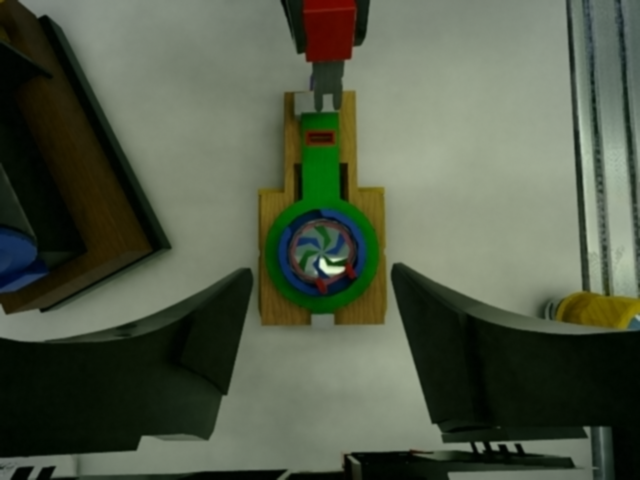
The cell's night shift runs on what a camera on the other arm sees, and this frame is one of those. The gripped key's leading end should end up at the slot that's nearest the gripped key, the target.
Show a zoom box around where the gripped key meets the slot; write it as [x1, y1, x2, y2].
[180, 0, 390, 210]
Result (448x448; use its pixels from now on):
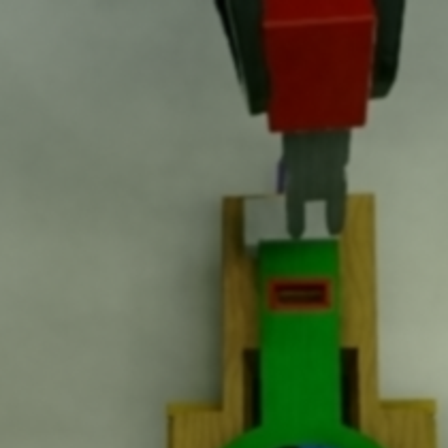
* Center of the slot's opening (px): [299, 294]
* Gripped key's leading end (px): [315, 234]
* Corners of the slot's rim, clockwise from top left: [274, 285], [324, 284], [324, 303], [274, 303]
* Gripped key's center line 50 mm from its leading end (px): [316, 17]
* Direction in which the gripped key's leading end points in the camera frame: [0.02, 0.34, 0.94]
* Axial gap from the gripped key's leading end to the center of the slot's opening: 37.2 mm
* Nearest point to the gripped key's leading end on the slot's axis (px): [298, 233]
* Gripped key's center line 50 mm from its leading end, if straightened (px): [320, 80]
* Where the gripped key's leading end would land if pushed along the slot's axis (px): [313, 295]

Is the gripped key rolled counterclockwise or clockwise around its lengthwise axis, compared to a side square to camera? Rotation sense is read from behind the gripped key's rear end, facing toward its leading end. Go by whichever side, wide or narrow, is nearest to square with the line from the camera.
Counterclockwise

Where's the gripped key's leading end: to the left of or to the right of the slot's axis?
Right

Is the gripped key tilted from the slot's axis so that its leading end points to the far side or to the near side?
Near side

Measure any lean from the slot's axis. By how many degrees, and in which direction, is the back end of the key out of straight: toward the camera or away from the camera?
17°, away from the camera
